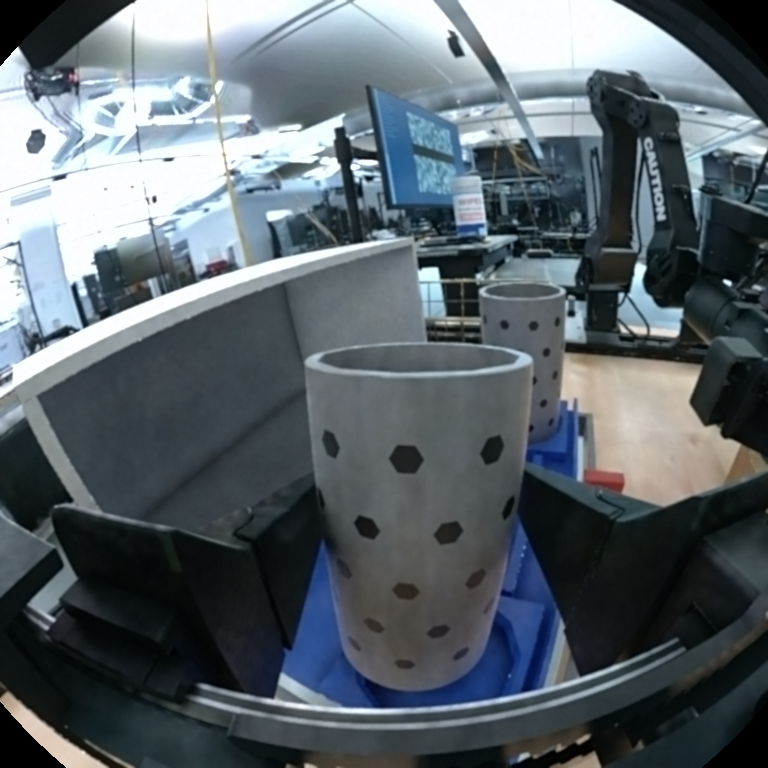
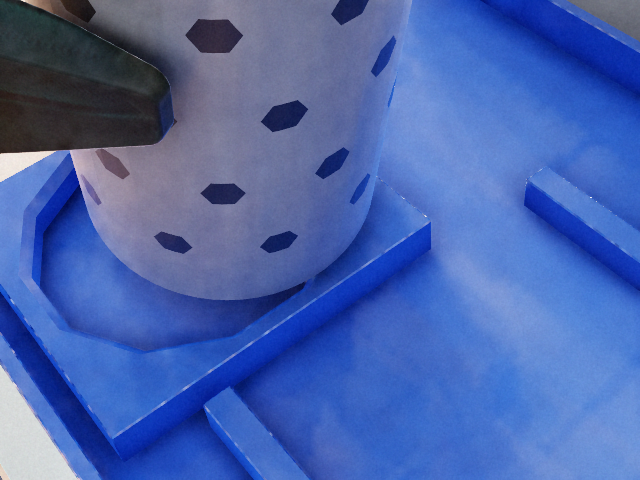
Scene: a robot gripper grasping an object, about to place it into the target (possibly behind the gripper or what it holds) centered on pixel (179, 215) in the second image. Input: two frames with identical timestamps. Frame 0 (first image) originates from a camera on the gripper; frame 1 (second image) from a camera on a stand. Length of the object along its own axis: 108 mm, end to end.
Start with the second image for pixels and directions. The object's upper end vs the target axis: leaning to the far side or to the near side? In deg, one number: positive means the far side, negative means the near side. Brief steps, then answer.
If it were straight, the object would be seen about 46° from end-on
It's seen about 33° from end-on
Its upper end leans 46 - 33 = 13° to the near side, so its bottom points to the far side
Answer: -13
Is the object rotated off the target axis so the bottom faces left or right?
Left
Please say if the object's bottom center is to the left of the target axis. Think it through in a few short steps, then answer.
Bottom at (230, 169), target at (179, 215)
Gap along the axis ≈ 9.1 mm
Pushed straight in, it lands at (237, 200)
Its miss has a component of 59.8 px right
Scale that way ≈ 4.86 px/mm
Offset = 59.8 / 4.86 = 12.3 mm
Answer: No
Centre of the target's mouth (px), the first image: (437, 655)
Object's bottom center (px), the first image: (414, 630)
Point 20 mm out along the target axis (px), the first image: (435, 639)
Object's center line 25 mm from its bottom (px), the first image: (415, 591)
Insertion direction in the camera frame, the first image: [0.15, 0.89, 0.43]
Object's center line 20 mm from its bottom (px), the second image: (227, 109)
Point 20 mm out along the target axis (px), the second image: (157, 145)
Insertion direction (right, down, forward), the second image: [0.10, 0.65, 0.76]
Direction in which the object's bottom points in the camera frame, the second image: [-0.06, 0.48, 0.88]
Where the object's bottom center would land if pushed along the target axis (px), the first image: (416, 638)
